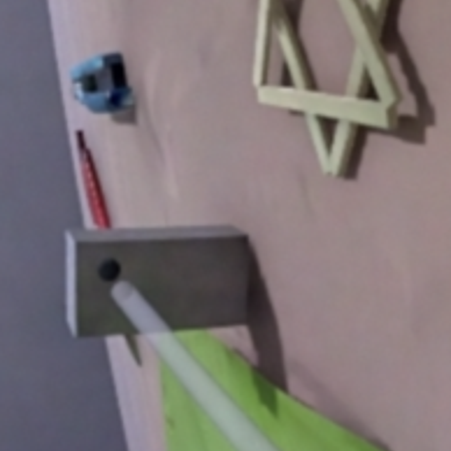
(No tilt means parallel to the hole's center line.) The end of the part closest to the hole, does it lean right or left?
It leans left.

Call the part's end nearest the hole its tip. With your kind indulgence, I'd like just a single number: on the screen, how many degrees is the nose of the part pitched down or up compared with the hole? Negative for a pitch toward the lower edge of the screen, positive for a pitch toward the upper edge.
+8.8°

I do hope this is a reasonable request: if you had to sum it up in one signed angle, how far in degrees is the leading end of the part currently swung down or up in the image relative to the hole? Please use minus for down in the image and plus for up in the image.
+8.8°

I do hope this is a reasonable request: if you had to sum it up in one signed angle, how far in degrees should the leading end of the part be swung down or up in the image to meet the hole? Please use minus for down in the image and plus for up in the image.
-8.8°

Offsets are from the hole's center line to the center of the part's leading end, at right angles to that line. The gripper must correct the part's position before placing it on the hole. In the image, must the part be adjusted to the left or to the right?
To the left

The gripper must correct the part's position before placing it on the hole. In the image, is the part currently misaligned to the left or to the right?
To the right

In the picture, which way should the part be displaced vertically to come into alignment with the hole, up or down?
Up
